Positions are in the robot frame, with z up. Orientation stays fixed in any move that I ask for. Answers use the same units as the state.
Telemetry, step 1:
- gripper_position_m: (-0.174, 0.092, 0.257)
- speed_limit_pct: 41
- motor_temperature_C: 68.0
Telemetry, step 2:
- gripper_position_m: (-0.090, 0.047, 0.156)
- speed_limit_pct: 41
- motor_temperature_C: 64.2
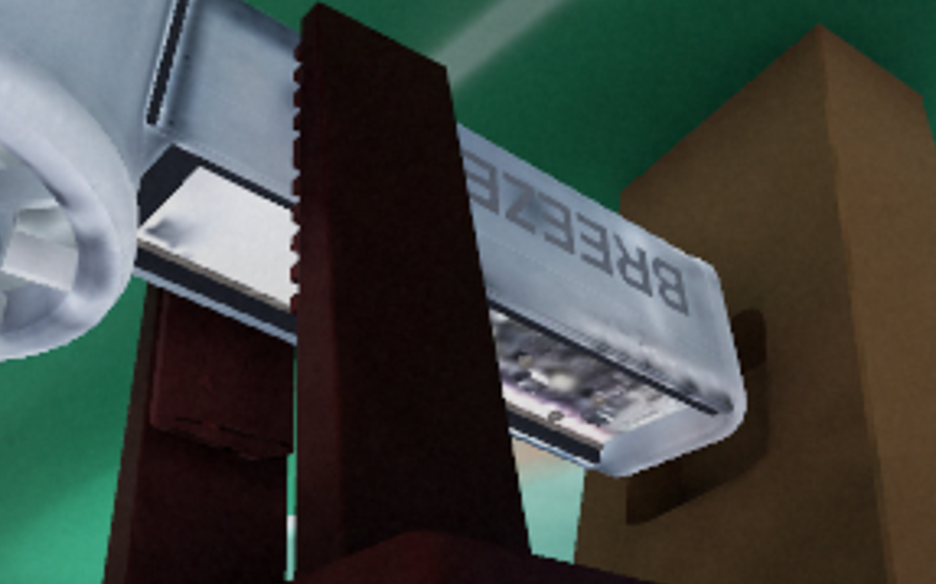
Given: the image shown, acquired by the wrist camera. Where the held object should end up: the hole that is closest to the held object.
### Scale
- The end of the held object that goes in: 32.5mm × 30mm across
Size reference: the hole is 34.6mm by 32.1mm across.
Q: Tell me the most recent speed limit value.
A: 41%

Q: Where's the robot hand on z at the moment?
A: 0.156 m

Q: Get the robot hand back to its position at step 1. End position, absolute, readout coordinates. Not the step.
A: (-0.174, 0.092, 0.257)
